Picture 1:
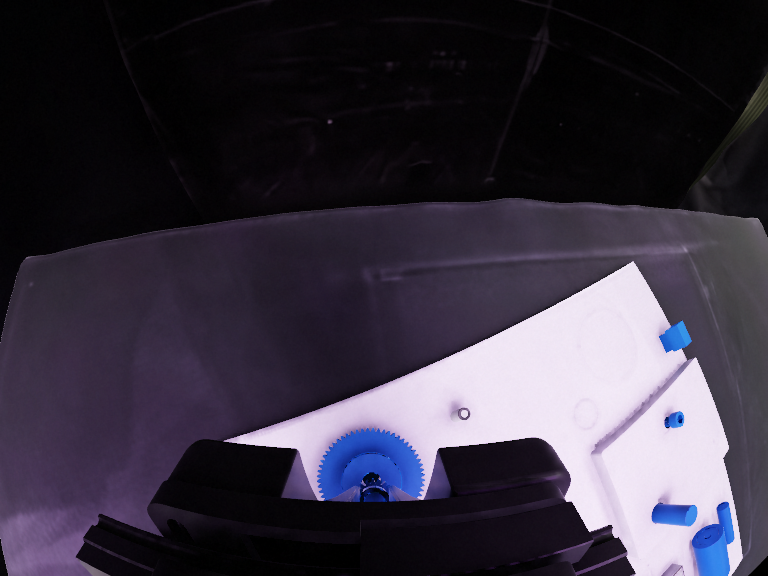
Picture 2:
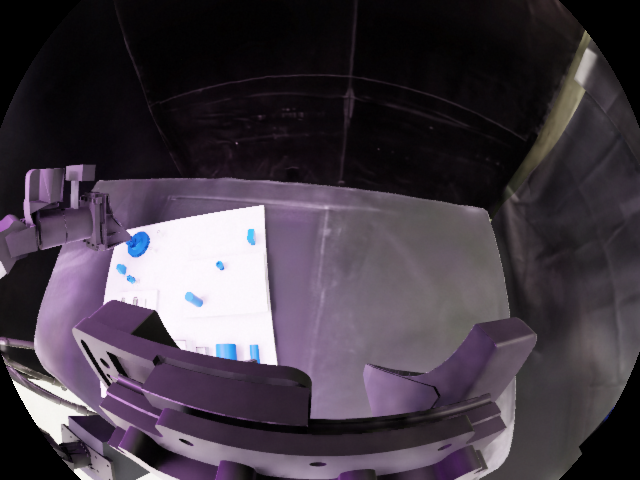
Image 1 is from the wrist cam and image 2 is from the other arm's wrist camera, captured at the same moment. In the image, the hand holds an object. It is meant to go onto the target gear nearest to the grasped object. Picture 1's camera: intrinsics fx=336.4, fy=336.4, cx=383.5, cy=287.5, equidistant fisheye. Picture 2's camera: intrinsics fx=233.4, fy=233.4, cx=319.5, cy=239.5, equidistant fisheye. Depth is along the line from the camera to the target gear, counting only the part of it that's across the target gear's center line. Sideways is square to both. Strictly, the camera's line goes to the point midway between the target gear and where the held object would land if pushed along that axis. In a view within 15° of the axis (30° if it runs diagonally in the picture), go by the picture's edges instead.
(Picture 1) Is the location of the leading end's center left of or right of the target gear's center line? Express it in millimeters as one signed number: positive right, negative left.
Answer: 0.9
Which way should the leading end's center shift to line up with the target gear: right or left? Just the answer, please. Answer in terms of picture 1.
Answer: left
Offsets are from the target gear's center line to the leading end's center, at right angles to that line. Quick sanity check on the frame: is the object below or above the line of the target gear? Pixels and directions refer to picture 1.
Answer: Below
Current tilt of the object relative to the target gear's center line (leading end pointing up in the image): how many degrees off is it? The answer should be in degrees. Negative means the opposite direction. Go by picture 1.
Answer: -3
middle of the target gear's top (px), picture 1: [371, 481]
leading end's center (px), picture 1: [373, 497]
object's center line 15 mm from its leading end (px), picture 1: [374, 501]
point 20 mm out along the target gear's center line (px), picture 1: [372, 486]
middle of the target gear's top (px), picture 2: [134, 240]
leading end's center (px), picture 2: [131, 242]
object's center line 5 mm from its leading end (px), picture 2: [130, 241]
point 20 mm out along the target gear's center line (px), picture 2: [129, 235]
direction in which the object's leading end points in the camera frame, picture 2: [-0.02, 0.54, 0.84]
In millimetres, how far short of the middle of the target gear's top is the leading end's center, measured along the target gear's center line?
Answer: Can't tell exactly at this size: about 0 to 9 mm. A closer look would help.
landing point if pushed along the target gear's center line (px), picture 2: [133, 243]
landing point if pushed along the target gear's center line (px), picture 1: [373, 495]
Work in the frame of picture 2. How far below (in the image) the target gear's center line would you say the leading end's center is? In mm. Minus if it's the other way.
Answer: 7.6
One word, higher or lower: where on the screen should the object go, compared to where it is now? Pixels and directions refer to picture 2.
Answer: higher
